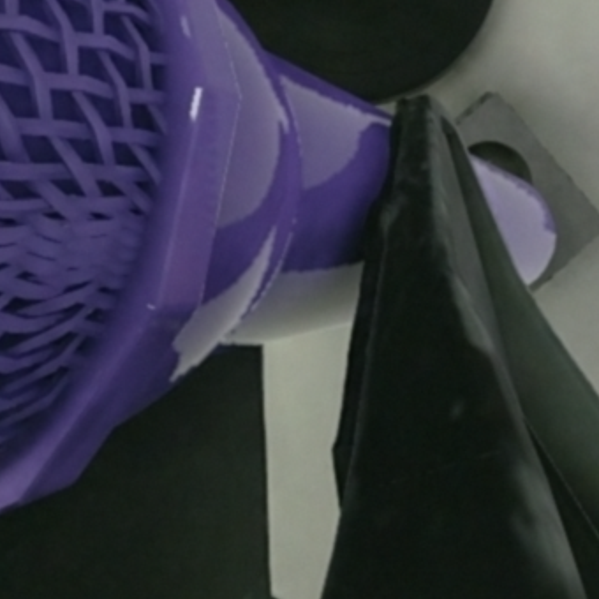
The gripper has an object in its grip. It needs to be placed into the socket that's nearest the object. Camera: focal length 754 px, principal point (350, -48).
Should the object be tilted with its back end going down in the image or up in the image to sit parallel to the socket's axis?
down
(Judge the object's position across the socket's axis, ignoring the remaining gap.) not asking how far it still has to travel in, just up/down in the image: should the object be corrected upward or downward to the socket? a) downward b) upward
b
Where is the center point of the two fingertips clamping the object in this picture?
(291, 126)
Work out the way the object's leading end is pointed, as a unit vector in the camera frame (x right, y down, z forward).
[0.40, 0.35, 0.85]
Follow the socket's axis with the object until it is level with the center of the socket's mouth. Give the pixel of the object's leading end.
(508, 227)
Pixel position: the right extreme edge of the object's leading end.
(556, 233)
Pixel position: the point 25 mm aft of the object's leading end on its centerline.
(494, 230)
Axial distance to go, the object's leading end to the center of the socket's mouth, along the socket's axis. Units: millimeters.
Can't tell exactly when looking along the axis: roughly 0 to 21 mm. A look from the side would settle it.
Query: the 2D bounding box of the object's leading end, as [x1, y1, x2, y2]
[473, 189, 556, 278]
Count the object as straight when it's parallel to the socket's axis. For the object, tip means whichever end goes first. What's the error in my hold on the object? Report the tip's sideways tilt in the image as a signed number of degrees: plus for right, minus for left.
21°
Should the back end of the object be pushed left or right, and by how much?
Right, 21°
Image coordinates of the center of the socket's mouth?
(491, 183)
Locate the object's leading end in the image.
(514, 233)
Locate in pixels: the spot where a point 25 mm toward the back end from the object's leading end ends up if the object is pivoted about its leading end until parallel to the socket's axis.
(528, 247)
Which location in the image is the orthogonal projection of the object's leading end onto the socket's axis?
(496, 186)
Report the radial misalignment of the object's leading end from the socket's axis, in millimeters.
14.4
